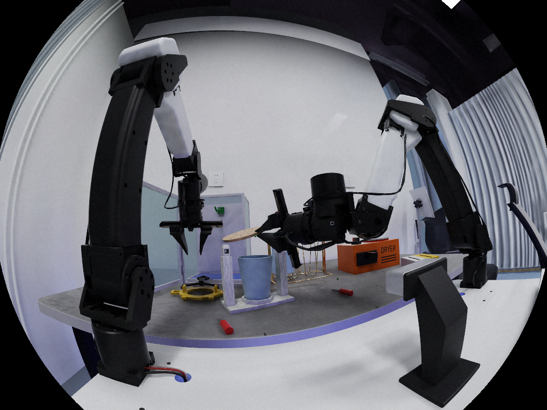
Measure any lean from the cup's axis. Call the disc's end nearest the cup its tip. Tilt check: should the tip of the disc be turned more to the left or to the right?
left
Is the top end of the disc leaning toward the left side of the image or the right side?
Left side
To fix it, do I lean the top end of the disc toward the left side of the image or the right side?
Right side
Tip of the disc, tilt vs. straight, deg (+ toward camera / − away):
-11°
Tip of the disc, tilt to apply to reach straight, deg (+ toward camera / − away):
11°
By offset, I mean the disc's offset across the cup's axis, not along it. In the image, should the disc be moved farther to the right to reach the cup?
Yes
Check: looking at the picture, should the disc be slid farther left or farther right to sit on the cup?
Farther right
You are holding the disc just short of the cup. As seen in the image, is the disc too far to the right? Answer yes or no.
No
